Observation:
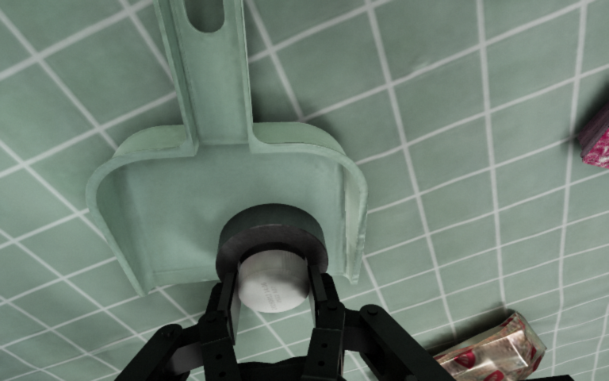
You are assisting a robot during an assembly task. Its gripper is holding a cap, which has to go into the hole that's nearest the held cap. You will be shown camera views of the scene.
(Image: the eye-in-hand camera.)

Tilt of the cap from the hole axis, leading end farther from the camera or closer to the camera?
closer
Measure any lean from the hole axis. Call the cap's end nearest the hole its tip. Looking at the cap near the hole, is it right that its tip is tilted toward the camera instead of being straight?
Yes
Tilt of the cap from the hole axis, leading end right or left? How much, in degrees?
left, 0.1°
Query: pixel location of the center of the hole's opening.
(272,267)
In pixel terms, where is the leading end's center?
(273,271)
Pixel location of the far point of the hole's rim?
(273,289)
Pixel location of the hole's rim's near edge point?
(272,241)
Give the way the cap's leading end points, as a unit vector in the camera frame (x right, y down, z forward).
[-0.09, -0.64, 0.76]
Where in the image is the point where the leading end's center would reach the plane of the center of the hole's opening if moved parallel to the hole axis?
(273,267)
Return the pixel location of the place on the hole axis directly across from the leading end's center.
(273,271)
